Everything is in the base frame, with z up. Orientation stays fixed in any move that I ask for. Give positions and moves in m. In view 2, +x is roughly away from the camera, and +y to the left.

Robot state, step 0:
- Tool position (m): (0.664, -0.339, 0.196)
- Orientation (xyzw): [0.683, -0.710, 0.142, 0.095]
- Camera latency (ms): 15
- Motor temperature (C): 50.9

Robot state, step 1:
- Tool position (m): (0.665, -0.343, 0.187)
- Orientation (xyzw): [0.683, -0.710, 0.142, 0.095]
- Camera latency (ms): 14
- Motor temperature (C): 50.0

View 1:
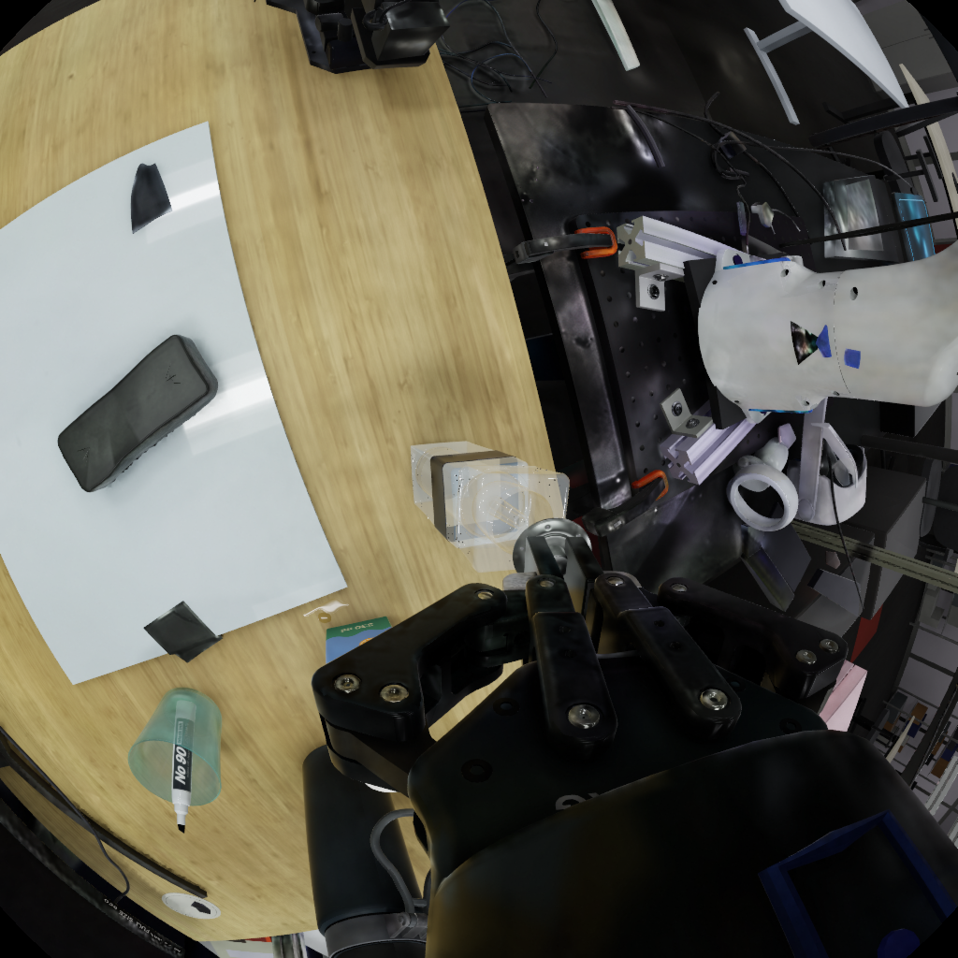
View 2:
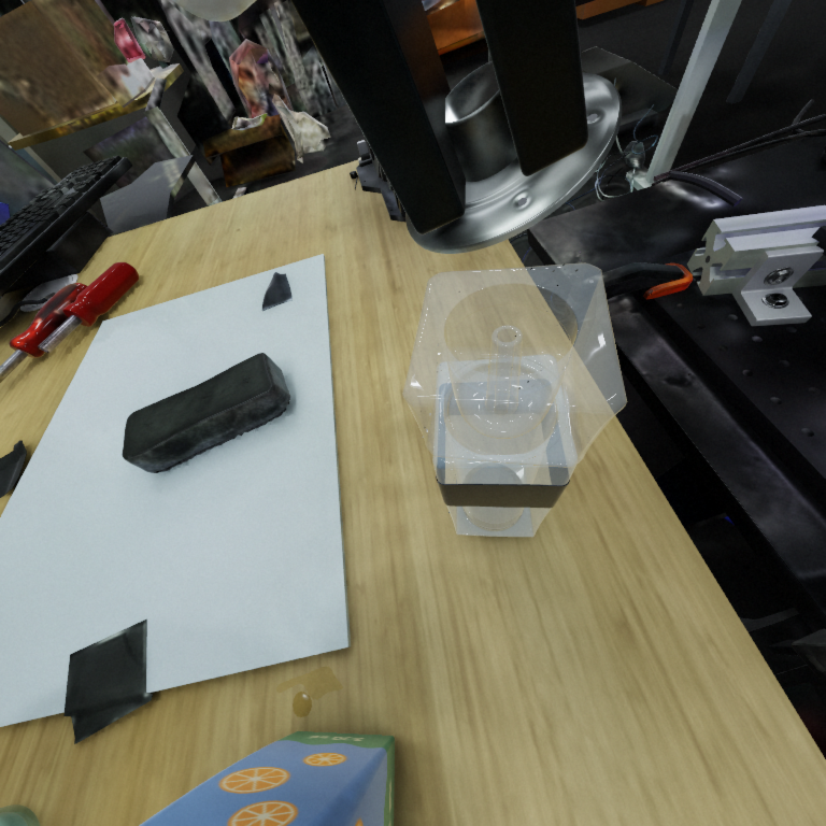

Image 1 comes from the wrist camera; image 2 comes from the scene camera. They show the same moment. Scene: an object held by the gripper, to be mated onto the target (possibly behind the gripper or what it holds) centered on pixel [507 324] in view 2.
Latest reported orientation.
[0.683, -0.710, 0.142, 0.095]
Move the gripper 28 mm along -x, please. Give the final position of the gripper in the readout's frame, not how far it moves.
(0.637, -0.343, 0.187)
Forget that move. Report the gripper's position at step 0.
(0.664, -0.339, 0.196)
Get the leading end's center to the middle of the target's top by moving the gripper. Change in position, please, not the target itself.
(0.002, -0.004, -0.034)
